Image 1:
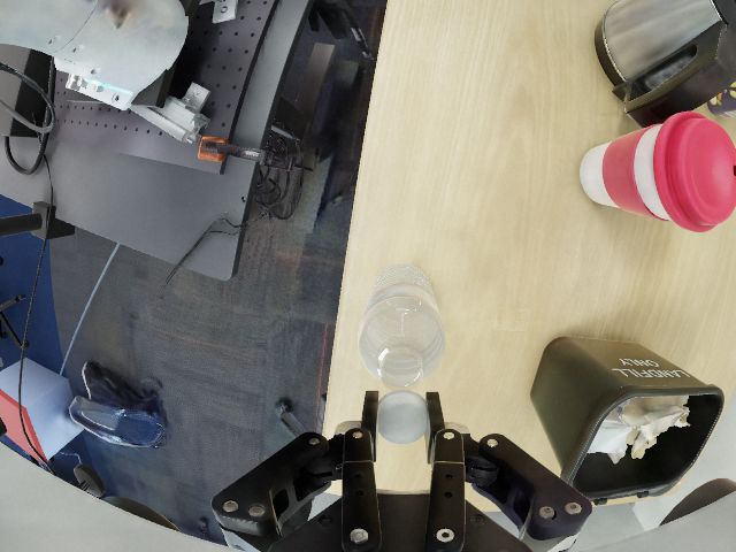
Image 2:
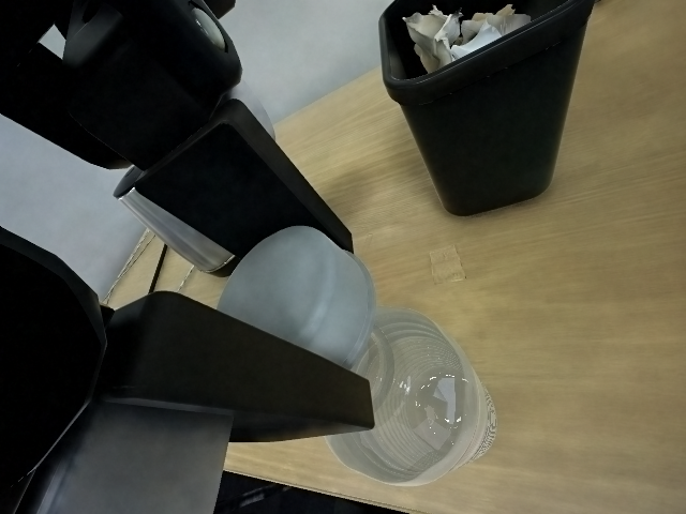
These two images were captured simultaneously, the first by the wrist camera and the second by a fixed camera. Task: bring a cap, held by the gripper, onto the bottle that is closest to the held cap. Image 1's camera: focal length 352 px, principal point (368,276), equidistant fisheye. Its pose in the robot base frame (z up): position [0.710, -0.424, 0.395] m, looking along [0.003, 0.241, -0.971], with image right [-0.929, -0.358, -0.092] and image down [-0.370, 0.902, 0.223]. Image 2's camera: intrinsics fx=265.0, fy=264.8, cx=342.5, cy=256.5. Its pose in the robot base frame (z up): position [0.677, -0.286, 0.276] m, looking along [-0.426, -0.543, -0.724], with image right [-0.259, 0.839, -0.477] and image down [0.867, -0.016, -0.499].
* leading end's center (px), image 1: (402,412)
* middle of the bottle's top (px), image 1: (401,369)
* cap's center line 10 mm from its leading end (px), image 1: (402,422)
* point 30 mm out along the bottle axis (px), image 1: (401,395)
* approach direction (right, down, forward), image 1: [0.09, -0.22, 0.97]
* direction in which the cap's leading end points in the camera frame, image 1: [0.08, -0.16, 0.98]
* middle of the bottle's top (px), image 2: (339,362)
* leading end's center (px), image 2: (310,314)
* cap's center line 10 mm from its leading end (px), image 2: (274,294)
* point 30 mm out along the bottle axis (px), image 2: (270,333)
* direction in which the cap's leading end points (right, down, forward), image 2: [0.53, 0.49, 0.69]
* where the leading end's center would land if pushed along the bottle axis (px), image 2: (372,351)
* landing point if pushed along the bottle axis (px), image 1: (402,384)
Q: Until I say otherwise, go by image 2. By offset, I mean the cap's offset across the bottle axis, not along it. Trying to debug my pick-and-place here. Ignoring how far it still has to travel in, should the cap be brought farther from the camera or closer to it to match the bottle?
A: Farther
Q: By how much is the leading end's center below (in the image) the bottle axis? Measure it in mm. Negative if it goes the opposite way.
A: -6.8
